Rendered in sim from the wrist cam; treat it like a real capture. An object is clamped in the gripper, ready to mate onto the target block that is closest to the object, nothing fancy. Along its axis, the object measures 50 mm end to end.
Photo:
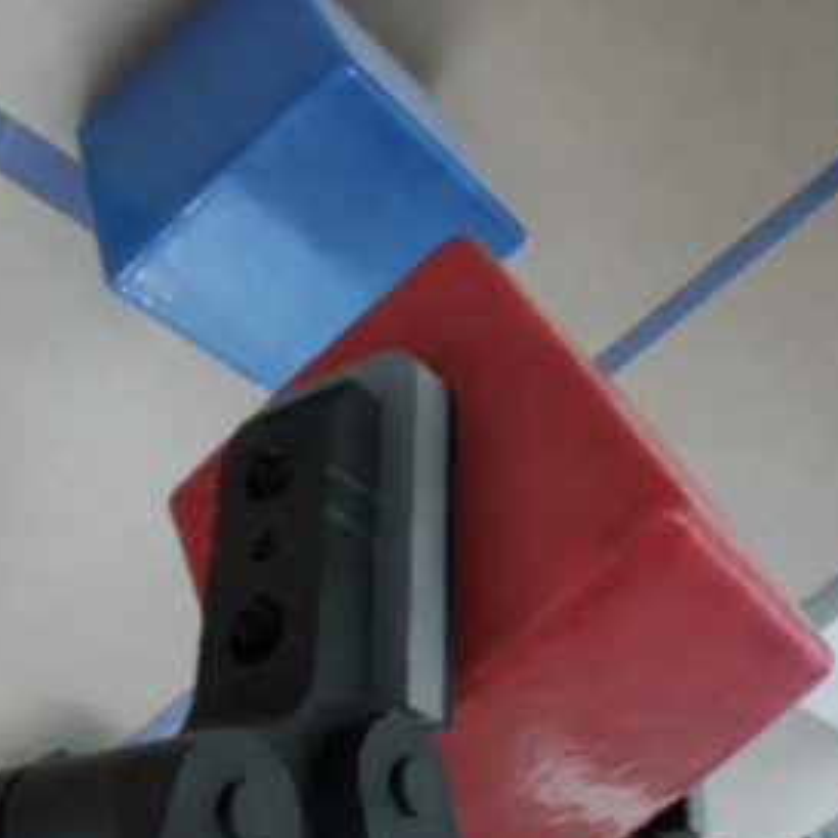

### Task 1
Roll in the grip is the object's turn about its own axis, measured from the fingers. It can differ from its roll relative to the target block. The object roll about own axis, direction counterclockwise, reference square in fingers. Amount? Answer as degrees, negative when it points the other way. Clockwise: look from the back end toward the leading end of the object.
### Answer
-0.8
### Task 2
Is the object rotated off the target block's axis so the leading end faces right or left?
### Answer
left
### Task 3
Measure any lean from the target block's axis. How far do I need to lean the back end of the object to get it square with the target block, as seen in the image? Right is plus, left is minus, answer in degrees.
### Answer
-3.7°
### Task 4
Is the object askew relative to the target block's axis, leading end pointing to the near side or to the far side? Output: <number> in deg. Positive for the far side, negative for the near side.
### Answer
3.7
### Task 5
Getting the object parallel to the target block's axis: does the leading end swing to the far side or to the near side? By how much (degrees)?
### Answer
3.7° to the near side
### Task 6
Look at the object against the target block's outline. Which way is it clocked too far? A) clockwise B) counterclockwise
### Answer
A
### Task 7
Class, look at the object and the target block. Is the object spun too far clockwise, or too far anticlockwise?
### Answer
clockwise
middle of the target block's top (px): (330, 264)
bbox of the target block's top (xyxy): [105, 61, 534, 427]
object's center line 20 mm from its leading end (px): (481, 557)
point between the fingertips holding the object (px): (495, 530)
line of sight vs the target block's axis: 39.8°
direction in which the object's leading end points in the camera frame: [-0.41, -0.61, 0.67]
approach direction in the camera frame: [-0.37, -0.68, 0.63]
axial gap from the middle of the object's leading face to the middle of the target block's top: 41.4 mm
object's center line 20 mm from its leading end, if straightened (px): (474, 568)
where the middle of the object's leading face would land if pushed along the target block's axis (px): (330, 265)
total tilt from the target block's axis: 5.2°
